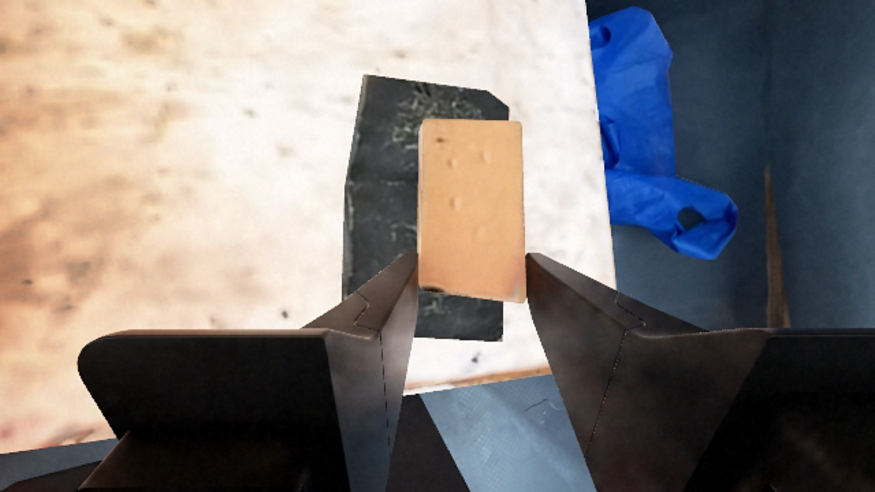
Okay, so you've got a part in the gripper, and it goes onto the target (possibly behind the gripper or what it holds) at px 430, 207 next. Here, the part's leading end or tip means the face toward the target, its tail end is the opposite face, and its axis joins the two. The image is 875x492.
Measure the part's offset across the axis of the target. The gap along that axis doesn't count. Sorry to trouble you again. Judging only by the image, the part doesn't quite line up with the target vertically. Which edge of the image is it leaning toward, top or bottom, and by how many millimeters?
Bottom, 4 mm
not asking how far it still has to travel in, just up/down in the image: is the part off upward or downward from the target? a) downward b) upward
a
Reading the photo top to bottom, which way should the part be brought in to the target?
Toward the top
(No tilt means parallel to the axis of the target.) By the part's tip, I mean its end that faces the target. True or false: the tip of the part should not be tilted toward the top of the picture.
False
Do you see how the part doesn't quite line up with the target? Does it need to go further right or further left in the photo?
It needs to go further left.
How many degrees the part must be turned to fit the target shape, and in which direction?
1.6° clockwise
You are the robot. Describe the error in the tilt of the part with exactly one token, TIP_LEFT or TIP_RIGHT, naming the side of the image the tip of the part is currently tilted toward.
TIP_RIGHT
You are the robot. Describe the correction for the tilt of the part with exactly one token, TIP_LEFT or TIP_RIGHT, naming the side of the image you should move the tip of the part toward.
TIP_LEFT
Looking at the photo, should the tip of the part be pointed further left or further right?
It should be pointed further left.
